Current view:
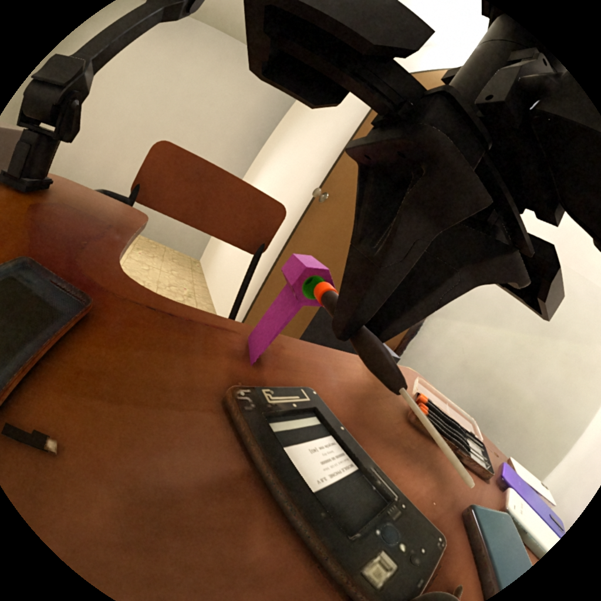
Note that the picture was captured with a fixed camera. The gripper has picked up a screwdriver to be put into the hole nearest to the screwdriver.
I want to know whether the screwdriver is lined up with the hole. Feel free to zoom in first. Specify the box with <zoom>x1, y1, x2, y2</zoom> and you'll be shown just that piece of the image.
<zoom>250, 240, 350, 340</zoom>
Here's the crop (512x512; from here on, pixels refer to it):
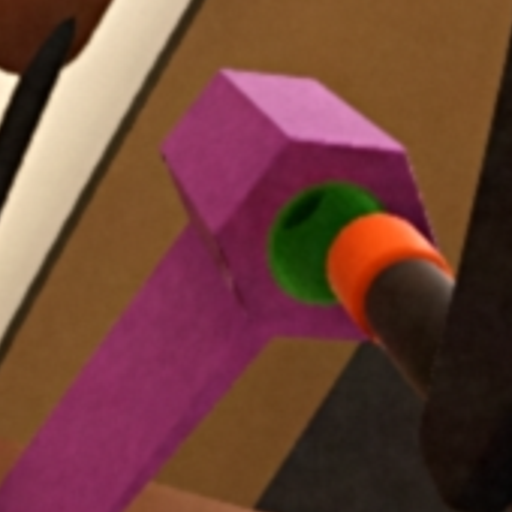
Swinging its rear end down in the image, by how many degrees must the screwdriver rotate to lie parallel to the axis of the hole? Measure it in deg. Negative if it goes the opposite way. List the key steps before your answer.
Leading end at [372, 258]
20 mm back along its center line: [431, 330]
If it were straight, that would be at [435, 326]
The difference has a component of 3.4 px down in the image
At about 9.14 px/mm, that's 3.4 / 9.14 = 0.4 mm
Its rear end leans asin(0.4 / 20) = 1° that way, so its leading end points up in the image
So: -1
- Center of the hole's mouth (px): [330, 244]
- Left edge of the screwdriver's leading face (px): [323, 262]
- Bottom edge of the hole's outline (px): [329, 299]
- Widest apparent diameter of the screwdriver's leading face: 101 px
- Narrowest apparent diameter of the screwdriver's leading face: 89 px
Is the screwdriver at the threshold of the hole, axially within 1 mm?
No
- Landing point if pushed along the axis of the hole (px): [354, 239]
